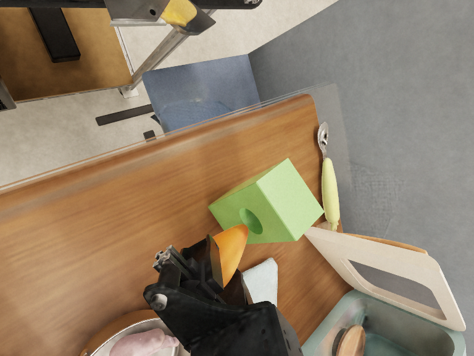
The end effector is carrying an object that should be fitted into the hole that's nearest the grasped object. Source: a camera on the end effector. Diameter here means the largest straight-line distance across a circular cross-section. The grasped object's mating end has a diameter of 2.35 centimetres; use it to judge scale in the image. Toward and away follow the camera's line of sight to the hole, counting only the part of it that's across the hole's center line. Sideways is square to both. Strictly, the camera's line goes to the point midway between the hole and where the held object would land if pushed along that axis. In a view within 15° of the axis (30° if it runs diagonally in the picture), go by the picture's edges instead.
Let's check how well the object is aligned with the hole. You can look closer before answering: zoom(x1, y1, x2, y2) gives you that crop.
zoom(180, 180, 280, 280)
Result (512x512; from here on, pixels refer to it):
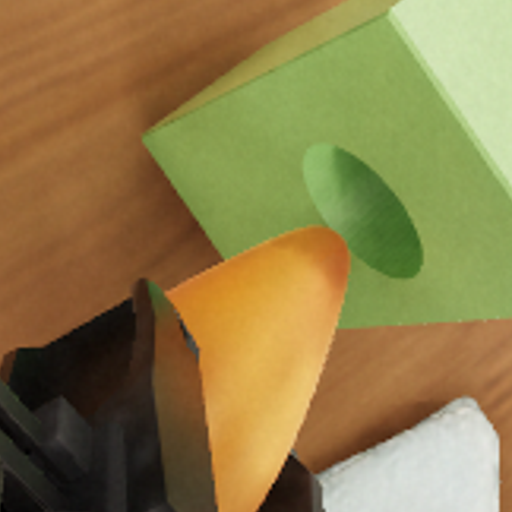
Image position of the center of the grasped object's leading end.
x=337, y=235
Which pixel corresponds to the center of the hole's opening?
x=360, y=212
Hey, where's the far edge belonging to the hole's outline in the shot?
x=334, y=234
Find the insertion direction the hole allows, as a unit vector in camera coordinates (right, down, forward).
[0.71, -0.50, 0.49]
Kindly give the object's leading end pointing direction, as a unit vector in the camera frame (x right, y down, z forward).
[0.62, -0.60, 0.51]
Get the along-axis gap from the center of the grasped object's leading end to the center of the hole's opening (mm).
4 mm
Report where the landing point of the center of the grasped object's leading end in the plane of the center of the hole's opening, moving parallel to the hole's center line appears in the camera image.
x=355, y=219
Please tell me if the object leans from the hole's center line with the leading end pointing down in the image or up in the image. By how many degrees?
up, 8°
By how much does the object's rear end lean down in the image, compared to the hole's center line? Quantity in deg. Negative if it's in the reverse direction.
8
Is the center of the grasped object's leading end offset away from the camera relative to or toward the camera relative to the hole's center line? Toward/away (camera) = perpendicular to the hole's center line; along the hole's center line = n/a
away
